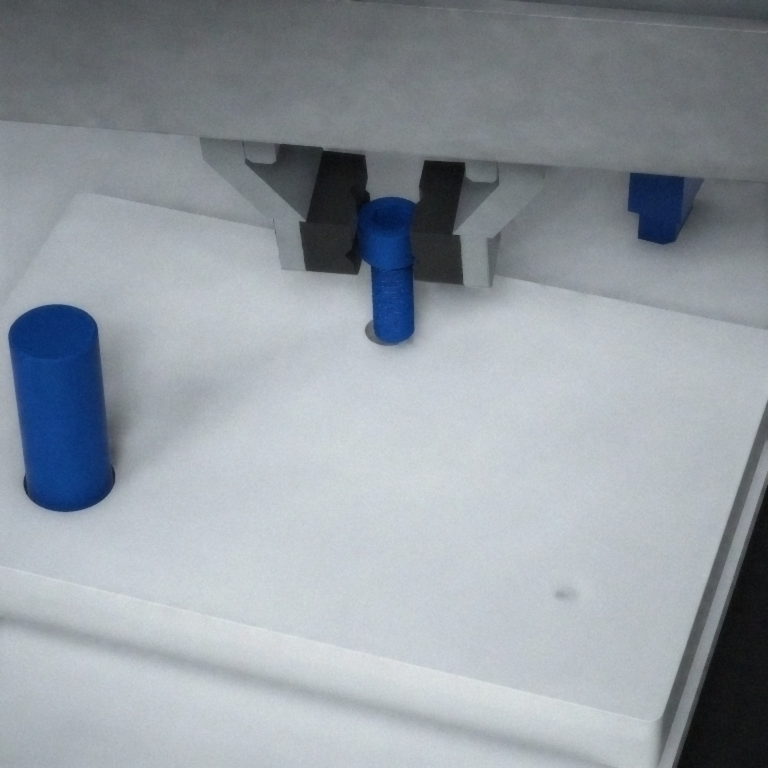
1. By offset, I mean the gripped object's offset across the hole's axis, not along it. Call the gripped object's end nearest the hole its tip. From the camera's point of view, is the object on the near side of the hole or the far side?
The near side.
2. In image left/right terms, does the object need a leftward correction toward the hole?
Yes
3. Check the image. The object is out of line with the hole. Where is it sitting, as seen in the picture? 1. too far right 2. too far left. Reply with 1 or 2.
1
